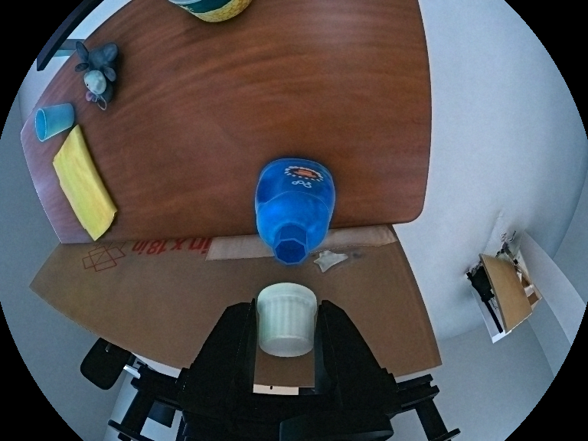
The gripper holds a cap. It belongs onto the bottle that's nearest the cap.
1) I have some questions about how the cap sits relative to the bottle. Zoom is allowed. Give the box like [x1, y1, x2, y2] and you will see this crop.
[190, 180, 370, 360]
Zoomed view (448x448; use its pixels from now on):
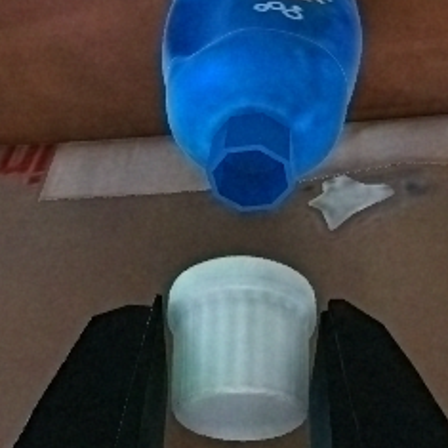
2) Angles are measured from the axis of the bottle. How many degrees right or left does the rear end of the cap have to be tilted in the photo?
4° left.
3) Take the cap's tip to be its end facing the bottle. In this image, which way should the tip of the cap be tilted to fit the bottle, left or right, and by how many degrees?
Right, 4 degrees
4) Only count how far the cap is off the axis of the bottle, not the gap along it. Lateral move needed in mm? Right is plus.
-1 mm
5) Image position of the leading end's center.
(242, 299)
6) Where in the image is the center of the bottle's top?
(250, 179)
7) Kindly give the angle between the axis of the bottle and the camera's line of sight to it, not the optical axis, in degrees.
41°
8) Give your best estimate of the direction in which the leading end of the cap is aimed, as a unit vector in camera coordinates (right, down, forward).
[-0.01, -0.53, 0.85]
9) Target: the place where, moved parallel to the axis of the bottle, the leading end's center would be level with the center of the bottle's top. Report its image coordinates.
(254, 177)
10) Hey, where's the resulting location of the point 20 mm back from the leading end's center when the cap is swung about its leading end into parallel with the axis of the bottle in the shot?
(232, 398)
